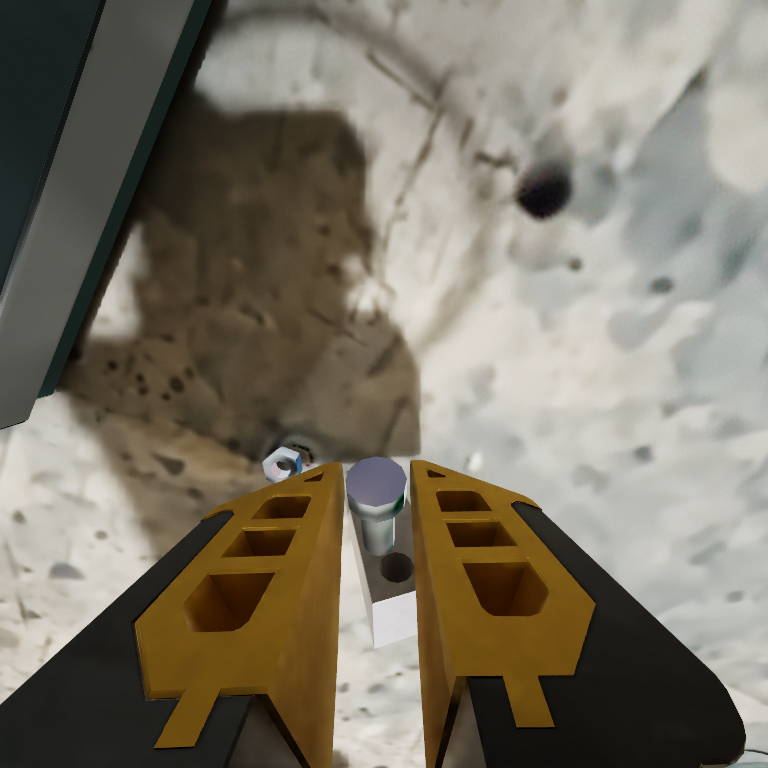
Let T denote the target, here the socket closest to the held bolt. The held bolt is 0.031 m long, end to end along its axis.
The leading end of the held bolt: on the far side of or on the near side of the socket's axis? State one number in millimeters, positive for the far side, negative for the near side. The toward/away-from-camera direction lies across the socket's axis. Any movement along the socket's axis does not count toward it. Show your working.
Leading end at [378, 539], socket at [396, 566]
Gap along the axis ≈ 14.0 mm
Pushed straight in, it lands at [379, 571]
Its miss has a component of 4.7 px to the near side
Scale that way ≈ 2.46 px/mm
Offset = 4.7 / 2.46 = 1.9 mm
Answer: -1.9
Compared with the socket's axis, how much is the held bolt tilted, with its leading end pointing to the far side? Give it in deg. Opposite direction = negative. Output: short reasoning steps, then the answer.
If it were straight, the held bolt would be seen about 46° from end-on
It's seen about 30° from end-on
Its rear end leans 46 - 30 = 16° to the near side, so its leading end points to the far side
Answer: +16
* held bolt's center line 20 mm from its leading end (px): [377, 503]
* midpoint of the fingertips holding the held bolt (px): [376, 470]
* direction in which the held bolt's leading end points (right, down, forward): [0.02, 0.85, 0.52]
